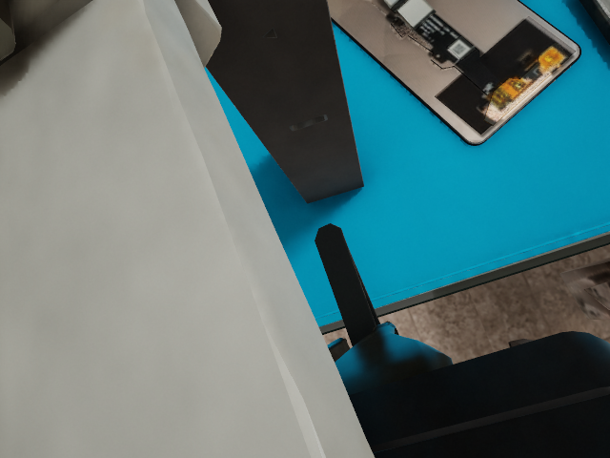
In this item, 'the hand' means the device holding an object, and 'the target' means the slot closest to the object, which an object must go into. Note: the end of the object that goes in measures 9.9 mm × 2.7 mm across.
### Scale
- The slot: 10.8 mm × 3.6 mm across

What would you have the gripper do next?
Tilt the object's tail end 6° left and 6° towards the camera, pivoting on its leading end. Turn it 16° clockwise, as seen from its tail end. Shift the object 3.4 mm right. Then slide it straight in.

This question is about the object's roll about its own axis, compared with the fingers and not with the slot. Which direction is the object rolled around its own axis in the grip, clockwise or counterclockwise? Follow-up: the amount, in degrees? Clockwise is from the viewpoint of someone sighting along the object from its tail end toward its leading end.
Counterclockwise, 6°

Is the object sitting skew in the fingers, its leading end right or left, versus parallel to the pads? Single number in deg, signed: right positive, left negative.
0

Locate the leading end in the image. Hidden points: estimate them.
[325, 224]

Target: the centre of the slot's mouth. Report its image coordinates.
[308, 123]

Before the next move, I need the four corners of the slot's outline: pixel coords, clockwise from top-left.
[291, 125], [323, 115], [325, 120], [294, 130]

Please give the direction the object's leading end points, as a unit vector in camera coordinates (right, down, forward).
[-0.35, -0.93, 0.15]

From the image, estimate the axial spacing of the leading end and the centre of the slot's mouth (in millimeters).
34.6 mm

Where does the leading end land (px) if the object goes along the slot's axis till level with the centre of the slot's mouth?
[298, 126]
